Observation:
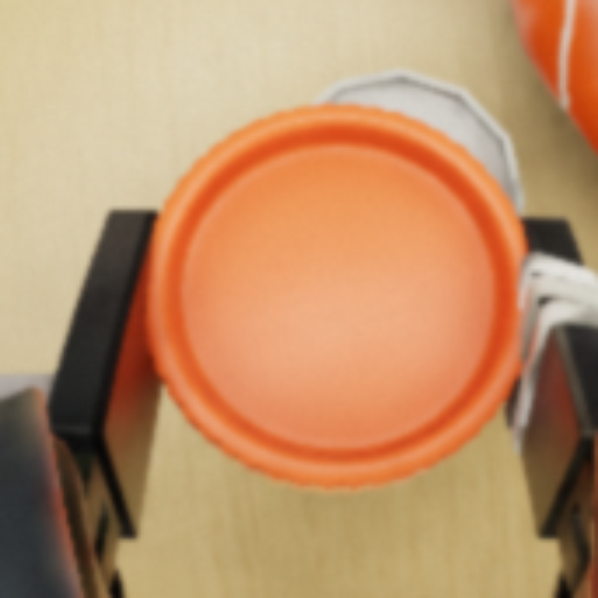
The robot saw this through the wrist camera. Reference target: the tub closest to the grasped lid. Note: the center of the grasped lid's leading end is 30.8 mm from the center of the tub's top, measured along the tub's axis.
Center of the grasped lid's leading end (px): [338, 301]
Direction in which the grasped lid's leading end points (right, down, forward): [-0.05, 0.25, 0.97]
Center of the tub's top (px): [396, 194]

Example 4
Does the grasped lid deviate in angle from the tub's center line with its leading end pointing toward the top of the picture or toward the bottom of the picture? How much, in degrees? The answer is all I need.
13.8° down

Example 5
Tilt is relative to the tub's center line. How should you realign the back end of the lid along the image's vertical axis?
Tilt it down
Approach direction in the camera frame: [-0.02, 0.01, 1.00]

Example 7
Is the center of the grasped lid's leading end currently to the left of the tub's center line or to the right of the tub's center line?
Left
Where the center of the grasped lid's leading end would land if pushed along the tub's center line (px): [340, 300]
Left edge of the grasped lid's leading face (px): [149, 299]

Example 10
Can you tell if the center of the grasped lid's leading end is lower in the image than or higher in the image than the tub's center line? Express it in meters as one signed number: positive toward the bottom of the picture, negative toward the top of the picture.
0.0183

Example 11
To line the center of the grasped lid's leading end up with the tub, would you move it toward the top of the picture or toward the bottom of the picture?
Up
